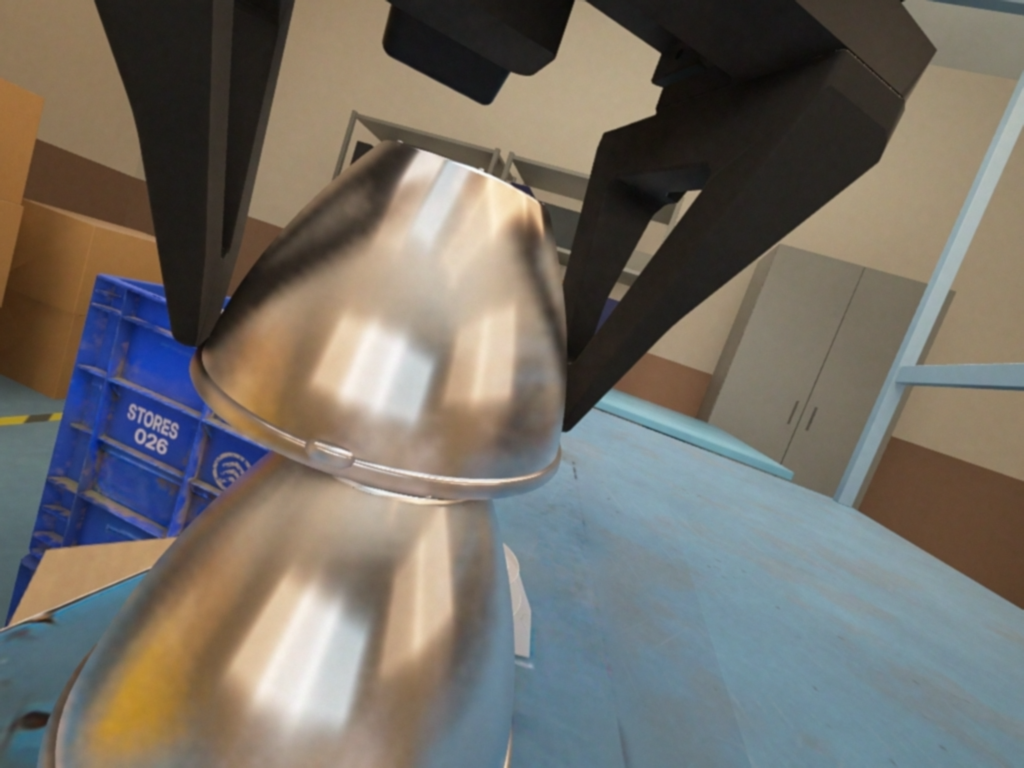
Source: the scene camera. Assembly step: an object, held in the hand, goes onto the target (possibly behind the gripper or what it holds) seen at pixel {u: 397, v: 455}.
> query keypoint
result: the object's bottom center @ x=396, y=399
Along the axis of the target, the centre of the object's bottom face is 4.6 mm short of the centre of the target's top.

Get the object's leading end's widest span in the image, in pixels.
381 px

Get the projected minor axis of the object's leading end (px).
135 px

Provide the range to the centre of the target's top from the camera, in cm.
8.1 cm

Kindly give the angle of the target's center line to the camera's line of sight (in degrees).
71 degrees

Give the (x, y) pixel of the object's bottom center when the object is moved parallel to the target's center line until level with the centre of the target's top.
x=390, y=420

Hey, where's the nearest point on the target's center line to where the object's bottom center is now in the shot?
x=406, y=429

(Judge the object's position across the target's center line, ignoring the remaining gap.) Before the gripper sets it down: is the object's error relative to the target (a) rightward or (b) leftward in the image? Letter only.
b

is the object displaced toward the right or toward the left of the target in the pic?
toward the left

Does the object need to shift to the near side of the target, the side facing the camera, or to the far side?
near

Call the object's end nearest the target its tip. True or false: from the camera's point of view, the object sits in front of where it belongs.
False

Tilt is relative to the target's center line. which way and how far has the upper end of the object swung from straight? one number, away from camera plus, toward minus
-7°

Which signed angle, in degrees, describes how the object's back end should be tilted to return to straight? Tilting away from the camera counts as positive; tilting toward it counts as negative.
+7°
